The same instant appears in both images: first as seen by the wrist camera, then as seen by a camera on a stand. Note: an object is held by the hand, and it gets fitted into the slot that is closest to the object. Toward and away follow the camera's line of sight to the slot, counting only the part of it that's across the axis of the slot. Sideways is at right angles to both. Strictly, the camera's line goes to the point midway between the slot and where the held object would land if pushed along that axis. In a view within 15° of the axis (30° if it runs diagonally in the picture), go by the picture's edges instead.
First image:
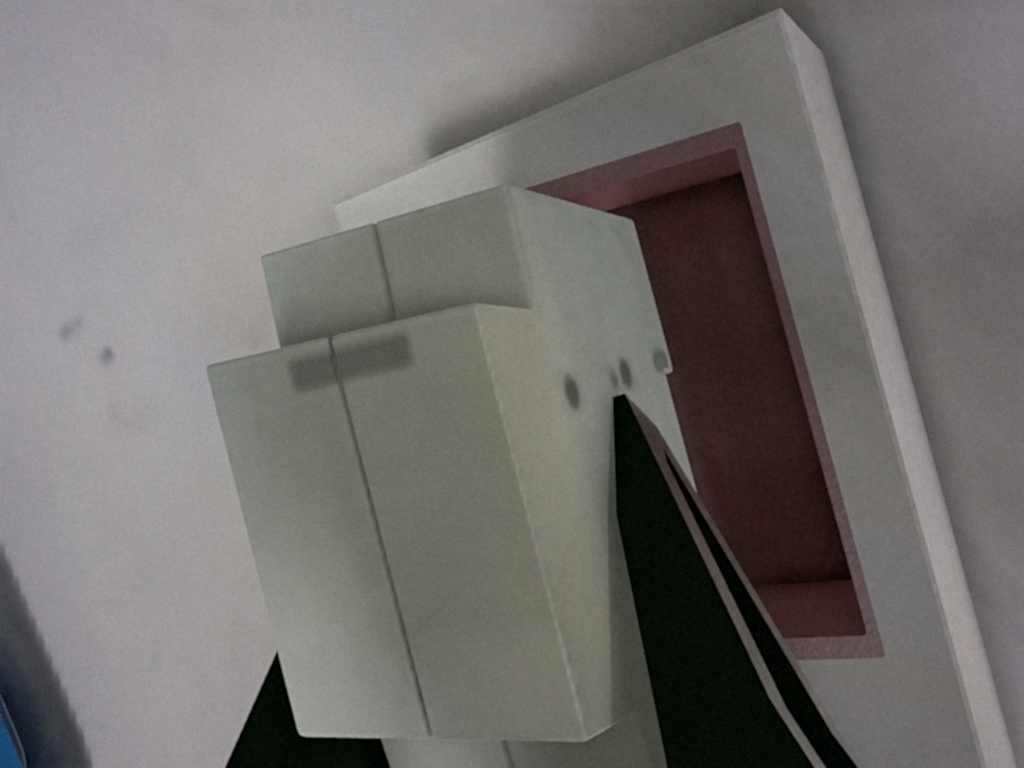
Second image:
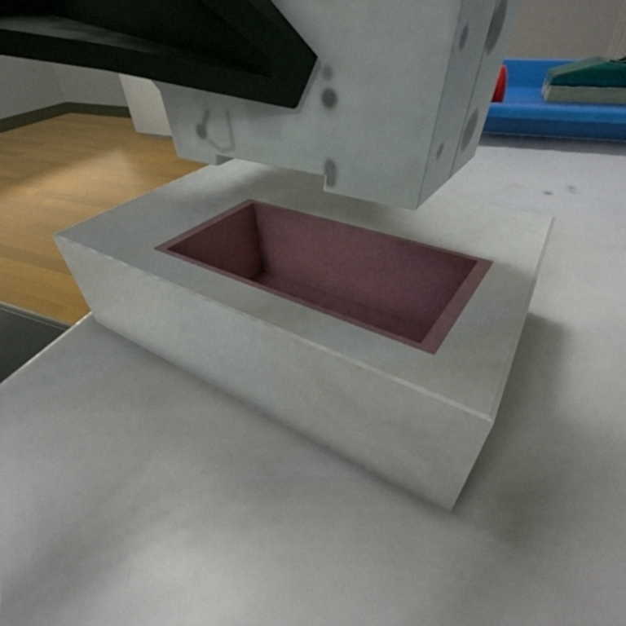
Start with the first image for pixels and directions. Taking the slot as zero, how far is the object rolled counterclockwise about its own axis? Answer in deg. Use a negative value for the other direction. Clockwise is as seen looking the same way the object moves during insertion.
0
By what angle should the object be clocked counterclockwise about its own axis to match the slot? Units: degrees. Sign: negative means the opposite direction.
0
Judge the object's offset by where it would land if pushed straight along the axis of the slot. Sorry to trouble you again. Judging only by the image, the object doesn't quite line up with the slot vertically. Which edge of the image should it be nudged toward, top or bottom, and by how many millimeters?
Top, 1.4 mm
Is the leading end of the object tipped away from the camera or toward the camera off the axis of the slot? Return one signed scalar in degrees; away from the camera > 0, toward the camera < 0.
1
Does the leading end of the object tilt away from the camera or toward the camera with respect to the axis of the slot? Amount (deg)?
away, 1°
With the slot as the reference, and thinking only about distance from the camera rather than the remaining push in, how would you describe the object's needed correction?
Closer to the camera
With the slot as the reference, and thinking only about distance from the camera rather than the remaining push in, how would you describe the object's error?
Further from the camera than the target
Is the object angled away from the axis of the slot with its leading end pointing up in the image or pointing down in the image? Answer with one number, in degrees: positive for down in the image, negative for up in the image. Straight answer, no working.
-1
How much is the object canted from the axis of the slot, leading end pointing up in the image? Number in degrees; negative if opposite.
1
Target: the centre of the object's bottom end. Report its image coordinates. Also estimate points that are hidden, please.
[587, 472]
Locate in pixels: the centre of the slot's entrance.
[682, 411]
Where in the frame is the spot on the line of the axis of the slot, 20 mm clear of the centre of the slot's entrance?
[640, 433]
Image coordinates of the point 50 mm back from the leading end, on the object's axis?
[395, 588]
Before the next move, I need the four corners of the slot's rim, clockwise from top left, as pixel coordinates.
[519, 212], [731, 132], [867, 634], [640, 655]
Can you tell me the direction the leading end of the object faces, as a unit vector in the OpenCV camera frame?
[0.44, -0.13, 0.89]
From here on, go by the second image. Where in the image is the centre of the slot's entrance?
[315, 254]
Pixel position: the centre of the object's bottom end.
[318, 159]
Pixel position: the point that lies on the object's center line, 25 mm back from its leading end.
[313, 40]
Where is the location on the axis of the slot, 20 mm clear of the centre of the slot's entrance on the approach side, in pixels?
[313, 184]
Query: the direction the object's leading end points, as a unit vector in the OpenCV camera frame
[0.05, 0.75, 0.66]
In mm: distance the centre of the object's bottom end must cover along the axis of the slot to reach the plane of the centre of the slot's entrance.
22.9 mm
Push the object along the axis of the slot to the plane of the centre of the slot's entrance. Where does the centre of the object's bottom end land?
[319, 238]
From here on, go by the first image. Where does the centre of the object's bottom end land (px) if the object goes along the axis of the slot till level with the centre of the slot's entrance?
[641, 442]
